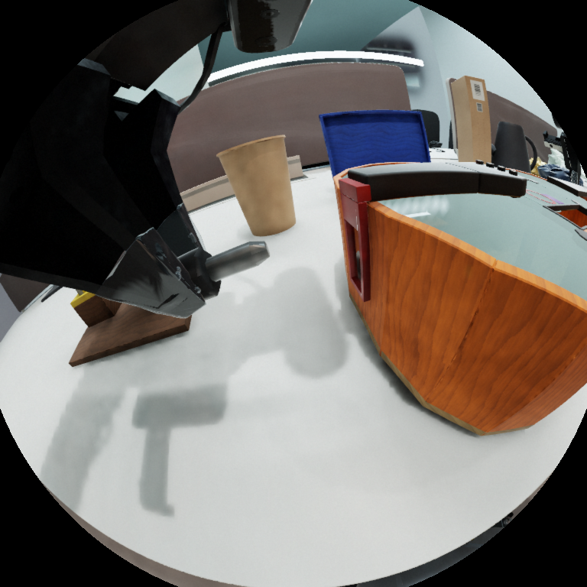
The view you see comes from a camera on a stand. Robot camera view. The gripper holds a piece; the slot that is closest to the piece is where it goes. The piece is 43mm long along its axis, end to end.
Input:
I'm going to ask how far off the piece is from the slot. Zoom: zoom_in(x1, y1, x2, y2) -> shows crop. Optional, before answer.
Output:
zoom_in(120, 120, 380, 380)
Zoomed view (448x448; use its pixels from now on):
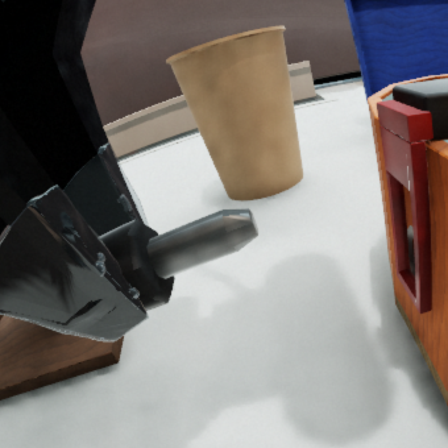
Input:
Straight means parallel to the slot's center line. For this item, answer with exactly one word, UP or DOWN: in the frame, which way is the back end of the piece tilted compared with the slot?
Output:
DOWN
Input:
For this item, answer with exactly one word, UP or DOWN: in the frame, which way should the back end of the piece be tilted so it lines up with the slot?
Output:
UP
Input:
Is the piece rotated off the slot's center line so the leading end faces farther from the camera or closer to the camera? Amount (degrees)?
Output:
2 degrees closer
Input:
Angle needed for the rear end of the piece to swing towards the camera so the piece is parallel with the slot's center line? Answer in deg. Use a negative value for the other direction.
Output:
2
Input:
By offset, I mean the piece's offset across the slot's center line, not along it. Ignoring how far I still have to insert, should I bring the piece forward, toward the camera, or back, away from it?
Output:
I should bring it back.
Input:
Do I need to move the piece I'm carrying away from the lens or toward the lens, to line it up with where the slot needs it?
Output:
I need to move it away from the lens.
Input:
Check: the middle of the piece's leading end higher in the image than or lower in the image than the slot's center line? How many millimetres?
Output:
10.6 mm higher
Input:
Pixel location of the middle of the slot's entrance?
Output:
(404, 236)
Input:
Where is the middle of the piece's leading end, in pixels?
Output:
(254, 221)
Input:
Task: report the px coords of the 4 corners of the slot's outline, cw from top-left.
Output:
(390, 175), (409, 192), (415, 294), (399, 270)
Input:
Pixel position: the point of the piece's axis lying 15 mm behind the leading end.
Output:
(183, 248)
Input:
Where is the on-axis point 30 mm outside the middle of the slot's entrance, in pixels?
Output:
(267, 273)
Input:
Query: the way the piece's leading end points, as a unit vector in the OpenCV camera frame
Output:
[0.95, -0.32, -0.06]
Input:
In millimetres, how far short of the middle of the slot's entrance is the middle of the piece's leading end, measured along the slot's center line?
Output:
29.2 mm
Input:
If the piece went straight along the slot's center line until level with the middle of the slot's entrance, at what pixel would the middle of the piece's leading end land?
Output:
(400, 184)
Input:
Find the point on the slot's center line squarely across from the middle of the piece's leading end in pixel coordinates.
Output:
(271, 272)
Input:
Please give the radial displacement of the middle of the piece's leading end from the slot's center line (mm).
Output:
12.3
